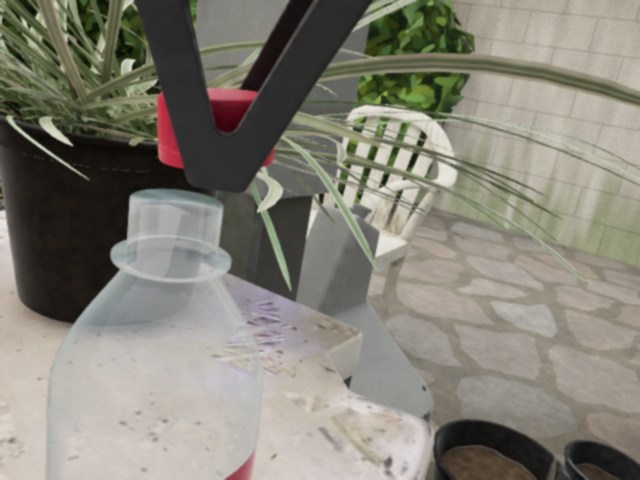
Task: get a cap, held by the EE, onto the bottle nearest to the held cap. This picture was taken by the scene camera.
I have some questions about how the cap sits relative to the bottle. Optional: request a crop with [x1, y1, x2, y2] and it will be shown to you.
[80, 10, 330, 260]
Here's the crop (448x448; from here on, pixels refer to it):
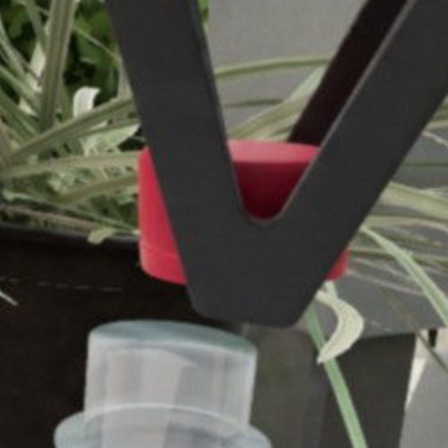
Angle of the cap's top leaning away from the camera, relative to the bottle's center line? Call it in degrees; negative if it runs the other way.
-1
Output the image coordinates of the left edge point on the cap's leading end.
(141, 264)
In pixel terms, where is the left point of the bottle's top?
(89, 333)
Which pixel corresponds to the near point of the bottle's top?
(170, 366)
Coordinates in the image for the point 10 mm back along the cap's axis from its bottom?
(245, 201)
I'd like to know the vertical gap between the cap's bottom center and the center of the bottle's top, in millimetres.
11.8
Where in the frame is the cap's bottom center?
(246, 265)
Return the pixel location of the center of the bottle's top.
(175, 342)
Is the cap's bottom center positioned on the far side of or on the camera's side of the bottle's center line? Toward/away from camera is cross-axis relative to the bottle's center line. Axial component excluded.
far side
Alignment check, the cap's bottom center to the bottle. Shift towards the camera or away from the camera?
towards
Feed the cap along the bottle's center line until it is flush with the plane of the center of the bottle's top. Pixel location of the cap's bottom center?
(238, 337)
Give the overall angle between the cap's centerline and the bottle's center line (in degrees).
7
